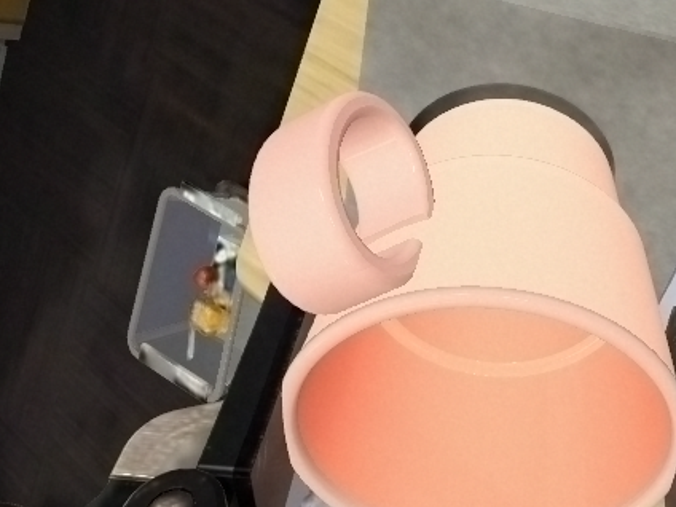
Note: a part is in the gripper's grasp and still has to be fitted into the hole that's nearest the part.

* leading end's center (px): (506, 187)
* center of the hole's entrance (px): (505, 175)
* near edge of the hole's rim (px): (516, 84)
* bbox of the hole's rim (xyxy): [397, 83, 615, 252]
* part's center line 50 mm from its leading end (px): (490, 363)
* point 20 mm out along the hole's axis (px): (498, 234)
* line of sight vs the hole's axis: 40°
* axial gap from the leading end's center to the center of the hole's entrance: 10.3 mm
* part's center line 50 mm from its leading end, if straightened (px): (483, 377)
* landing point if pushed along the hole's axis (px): (509, 158)
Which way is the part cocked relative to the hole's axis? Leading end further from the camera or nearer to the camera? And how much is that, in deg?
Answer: further, 5°
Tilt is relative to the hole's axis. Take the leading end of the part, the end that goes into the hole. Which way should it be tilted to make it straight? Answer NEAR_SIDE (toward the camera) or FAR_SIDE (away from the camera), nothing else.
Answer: NEAR_SIDE
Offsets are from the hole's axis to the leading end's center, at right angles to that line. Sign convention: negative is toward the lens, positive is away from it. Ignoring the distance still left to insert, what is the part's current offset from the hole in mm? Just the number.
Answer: -5.1
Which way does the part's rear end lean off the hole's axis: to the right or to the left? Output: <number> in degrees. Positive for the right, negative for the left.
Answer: 1
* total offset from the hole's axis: 5.1 mm
